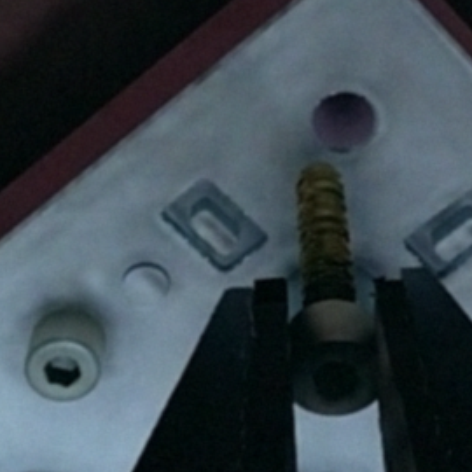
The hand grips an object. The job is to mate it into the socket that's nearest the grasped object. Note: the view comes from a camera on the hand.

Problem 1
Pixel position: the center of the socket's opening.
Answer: x=343, y=122

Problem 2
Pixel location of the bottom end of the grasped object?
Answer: x=318, y=175

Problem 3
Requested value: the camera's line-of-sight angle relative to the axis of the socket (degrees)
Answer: 33 degrees

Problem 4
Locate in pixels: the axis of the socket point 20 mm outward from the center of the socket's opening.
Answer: x=365, y=255

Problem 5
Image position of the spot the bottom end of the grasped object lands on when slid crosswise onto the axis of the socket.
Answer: x=345, y=132

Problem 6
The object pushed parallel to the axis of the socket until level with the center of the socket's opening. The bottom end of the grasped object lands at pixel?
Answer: x=317, y=164

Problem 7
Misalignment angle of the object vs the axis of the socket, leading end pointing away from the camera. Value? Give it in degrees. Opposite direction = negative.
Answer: -4

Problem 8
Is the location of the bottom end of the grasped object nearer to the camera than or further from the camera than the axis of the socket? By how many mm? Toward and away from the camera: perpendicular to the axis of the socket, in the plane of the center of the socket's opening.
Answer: further, 4.5 mm

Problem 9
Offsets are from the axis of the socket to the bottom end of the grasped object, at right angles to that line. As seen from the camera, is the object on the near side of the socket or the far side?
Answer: far

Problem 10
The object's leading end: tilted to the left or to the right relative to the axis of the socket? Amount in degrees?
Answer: right, 1 degree

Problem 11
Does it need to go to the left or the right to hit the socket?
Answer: right

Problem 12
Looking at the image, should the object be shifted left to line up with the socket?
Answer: No
